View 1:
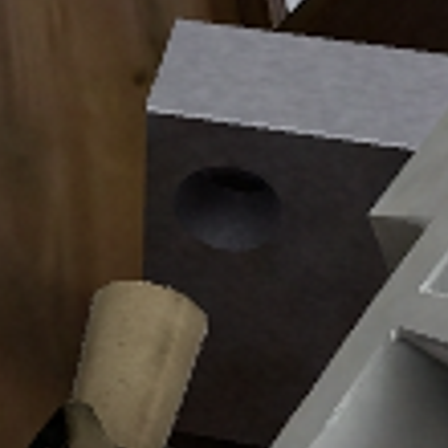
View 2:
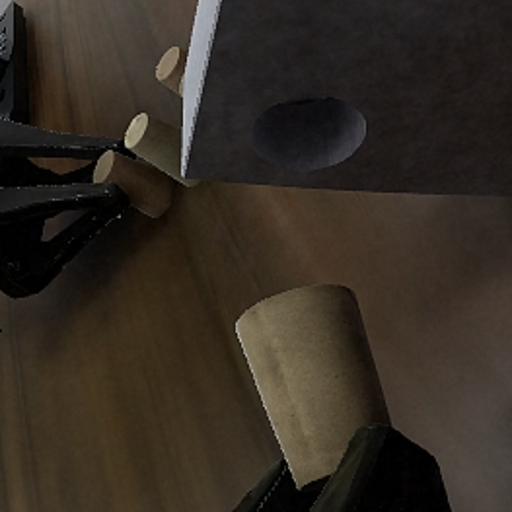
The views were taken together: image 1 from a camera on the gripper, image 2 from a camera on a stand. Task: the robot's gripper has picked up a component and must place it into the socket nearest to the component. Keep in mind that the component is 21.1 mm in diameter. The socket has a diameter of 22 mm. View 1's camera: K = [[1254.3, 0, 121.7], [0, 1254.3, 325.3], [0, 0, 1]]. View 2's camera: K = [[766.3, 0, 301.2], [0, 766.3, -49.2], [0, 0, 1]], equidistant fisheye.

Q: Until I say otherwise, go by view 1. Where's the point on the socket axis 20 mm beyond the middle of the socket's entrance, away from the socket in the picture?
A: (209, 280)

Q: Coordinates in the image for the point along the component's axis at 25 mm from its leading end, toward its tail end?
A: (115, 436)

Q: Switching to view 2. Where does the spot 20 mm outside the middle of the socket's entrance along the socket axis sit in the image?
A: (319, 221)

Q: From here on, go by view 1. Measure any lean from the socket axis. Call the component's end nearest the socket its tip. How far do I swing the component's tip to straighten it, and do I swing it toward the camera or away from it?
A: 12°, away from the camera

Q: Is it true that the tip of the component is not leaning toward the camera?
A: No

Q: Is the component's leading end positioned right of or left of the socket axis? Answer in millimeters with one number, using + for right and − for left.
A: -9.0

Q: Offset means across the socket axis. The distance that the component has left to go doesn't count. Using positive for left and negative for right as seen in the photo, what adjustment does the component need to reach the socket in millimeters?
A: -9.0 mm

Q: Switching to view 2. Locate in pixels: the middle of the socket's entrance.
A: (308, 135)

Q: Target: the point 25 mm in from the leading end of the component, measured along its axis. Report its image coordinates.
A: (340, 446)

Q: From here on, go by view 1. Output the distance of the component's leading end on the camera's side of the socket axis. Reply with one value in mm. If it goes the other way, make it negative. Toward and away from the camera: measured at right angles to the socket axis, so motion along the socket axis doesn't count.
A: +2.2

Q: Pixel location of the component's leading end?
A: (149, 313)

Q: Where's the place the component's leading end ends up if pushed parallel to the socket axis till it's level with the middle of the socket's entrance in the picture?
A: (186, 190)

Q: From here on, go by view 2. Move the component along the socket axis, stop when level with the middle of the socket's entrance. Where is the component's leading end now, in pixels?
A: (281, 161)

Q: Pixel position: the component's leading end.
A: (295, 312)

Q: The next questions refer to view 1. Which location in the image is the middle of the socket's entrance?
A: (227, 209)

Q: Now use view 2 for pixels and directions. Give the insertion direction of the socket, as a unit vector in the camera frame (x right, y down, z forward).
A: [-0.09, -0.58, 0.81]

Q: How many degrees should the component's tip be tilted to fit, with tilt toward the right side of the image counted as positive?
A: 11°

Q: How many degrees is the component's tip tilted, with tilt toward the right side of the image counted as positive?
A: -11°

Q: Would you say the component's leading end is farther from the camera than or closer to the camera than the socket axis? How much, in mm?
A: farther, 7.2 mm

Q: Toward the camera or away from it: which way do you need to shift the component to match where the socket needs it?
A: Toward

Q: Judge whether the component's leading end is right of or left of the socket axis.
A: left
